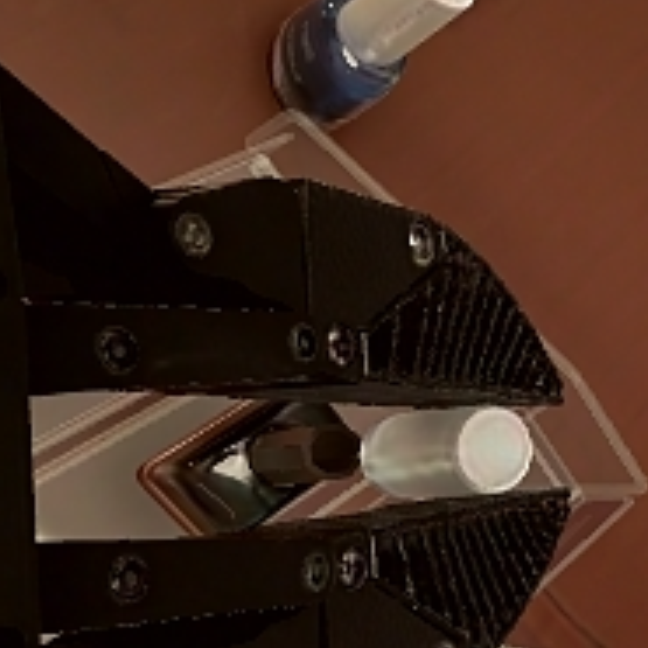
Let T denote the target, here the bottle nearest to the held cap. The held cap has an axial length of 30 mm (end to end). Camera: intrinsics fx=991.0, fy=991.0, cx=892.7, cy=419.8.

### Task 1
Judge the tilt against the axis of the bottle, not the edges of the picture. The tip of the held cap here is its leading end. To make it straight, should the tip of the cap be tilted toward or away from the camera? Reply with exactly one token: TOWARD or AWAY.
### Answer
AWAY
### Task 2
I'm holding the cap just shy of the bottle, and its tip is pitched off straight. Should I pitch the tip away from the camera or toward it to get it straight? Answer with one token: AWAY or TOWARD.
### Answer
AWAY
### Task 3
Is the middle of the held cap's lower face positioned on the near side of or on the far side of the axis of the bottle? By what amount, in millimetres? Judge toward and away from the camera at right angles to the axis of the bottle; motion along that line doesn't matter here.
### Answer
3 mm to the far side
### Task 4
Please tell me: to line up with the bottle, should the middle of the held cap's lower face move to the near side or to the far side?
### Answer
near side
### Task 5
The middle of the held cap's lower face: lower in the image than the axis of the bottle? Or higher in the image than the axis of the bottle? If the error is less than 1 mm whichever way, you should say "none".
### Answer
lower
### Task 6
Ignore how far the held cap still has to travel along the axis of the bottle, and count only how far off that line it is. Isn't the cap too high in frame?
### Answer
No
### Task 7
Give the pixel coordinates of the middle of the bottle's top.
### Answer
(333, 452)
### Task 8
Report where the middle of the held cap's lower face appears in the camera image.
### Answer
(402, 455)
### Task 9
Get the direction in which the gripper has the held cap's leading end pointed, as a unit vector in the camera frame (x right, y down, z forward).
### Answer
[-0.83, 0.06, 0.56]
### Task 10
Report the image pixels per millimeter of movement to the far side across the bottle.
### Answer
5.2
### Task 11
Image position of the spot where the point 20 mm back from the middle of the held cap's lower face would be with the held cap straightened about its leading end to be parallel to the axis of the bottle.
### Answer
(453, 451)
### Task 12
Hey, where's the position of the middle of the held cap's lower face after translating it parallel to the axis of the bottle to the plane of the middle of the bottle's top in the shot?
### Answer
(352, 460)
